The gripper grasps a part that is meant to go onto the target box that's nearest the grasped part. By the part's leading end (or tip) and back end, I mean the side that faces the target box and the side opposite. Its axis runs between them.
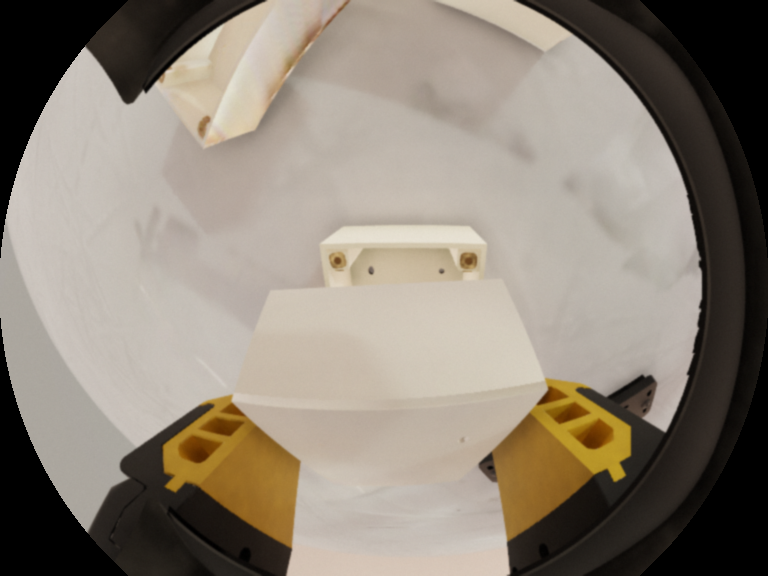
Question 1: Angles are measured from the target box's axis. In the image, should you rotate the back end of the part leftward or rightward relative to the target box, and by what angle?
Leftward, 8°
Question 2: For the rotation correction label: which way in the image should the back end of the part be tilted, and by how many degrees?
Left, 8°
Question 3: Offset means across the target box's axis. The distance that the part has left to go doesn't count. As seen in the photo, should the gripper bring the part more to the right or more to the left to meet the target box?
It should bring it more to the right.
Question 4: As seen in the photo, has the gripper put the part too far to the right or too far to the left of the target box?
It has put it too far to the left.
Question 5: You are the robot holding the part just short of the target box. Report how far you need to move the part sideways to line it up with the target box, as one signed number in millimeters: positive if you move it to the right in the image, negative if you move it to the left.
+3.3 mm
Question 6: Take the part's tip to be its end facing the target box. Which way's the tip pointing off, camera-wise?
Toward the camera.
